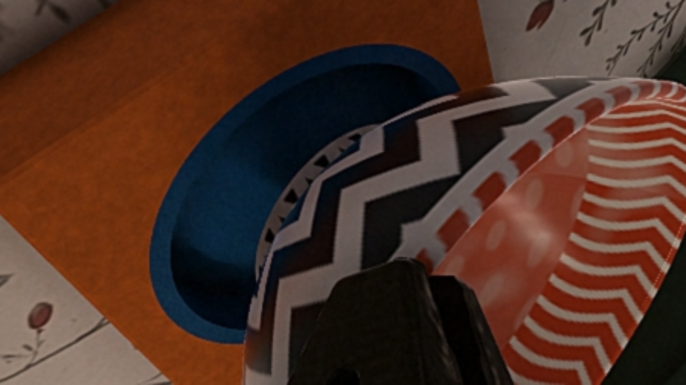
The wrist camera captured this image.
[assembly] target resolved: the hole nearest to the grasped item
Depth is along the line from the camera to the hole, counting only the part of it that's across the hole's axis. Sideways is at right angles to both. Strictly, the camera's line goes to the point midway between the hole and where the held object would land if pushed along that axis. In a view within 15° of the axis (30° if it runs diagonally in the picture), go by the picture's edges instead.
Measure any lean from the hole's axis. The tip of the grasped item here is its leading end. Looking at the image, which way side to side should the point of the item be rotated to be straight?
Right
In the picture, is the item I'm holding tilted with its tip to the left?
Yes
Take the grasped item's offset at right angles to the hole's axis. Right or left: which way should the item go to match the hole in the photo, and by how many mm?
Left, 1.1 mm
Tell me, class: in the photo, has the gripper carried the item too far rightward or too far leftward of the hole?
It has carried it too far rightward.
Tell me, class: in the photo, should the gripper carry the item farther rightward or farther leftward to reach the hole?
It should carry it farther leftward.
